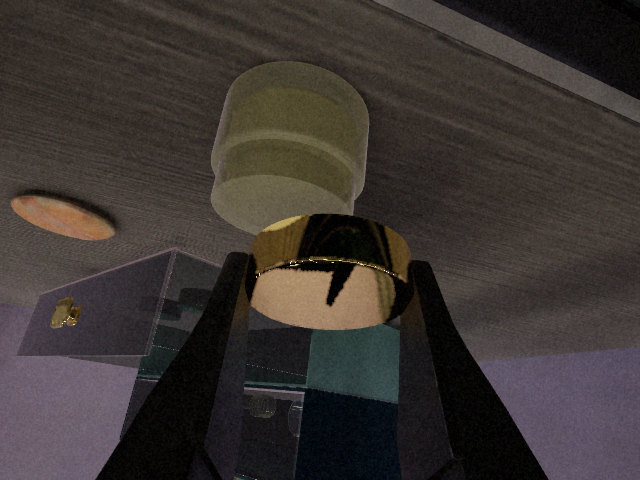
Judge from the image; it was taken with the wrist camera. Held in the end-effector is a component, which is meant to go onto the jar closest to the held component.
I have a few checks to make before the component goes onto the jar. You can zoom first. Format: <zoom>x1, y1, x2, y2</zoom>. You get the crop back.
<zoom>70, 0, 460, 390</zoom>
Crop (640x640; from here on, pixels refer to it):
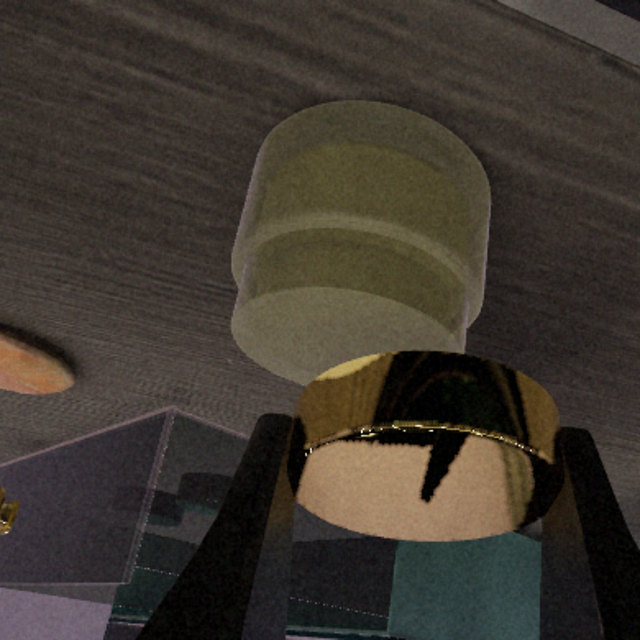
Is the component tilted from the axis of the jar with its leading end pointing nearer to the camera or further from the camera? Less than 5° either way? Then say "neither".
Further
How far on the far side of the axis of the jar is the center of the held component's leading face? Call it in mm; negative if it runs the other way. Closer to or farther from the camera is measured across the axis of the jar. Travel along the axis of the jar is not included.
7.6
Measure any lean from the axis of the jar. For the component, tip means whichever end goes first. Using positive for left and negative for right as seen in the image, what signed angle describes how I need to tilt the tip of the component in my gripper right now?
-3°
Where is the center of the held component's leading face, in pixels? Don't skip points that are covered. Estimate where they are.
(426, 426)
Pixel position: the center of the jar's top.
(347, 351)
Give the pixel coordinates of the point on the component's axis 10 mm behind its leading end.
(424, 469)
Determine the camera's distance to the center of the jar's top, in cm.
13.9 cm
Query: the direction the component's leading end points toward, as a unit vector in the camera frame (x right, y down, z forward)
[0.04, -0.85, 0.53]
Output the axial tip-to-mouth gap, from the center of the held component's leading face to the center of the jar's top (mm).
11.2
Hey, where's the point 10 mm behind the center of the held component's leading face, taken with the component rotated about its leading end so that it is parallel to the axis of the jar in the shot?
(421, 471)
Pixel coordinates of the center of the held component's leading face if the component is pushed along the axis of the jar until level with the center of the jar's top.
(431, 378)
